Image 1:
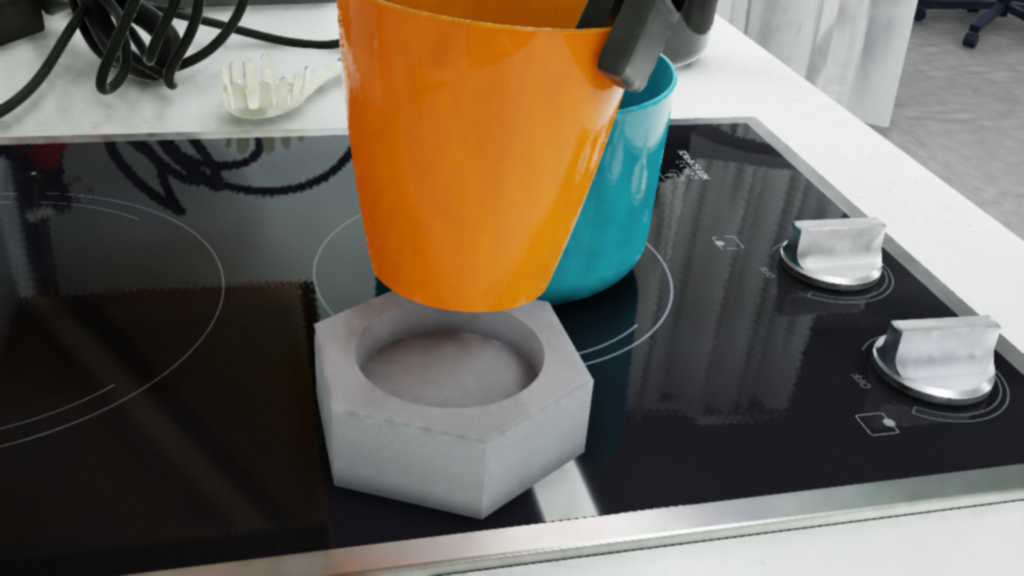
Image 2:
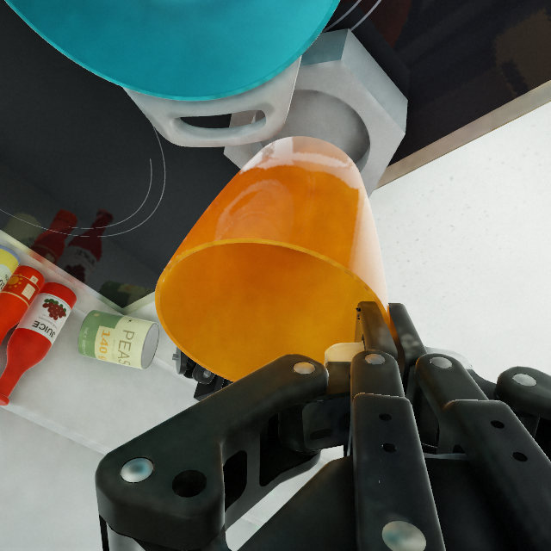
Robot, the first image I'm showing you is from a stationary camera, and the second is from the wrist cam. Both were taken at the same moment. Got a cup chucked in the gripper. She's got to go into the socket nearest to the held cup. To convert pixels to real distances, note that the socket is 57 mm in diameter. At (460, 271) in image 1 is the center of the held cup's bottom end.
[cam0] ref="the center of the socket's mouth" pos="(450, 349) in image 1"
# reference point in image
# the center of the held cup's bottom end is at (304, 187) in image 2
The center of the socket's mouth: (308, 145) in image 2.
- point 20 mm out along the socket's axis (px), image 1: (452, 293)
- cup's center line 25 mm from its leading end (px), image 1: (469, 190)
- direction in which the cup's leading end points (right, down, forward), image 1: [-0.12, 0.89, 0.45]
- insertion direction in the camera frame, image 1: [-0.07, 0.86, 0.51]
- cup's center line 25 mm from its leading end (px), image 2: (294, 224)
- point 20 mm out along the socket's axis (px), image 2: (301, 172)
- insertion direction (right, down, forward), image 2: [0.20, -0.77, 0.61]
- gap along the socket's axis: 29 mm
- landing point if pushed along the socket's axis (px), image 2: (314, 147)
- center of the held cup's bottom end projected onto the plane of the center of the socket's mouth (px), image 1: (456, 353)
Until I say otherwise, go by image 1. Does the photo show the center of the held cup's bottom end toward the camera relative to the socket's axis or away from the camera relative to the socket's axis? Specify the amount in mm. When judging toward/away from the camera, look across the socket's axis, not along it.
2 mm toward
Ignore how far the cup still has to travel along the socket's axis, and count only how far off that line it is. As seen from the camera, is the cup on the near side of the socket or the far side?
near
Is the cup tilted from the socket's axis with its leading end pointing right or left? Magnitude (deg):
3° left
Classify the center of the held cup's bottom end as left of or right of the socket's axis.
right
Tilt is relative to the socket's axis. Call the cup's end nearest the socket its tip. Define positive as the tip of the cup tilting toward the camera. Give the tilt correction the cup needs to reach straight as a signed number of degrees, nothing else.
-4
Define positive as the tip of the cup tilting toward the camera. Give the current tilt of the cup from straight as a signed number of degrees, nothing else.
4
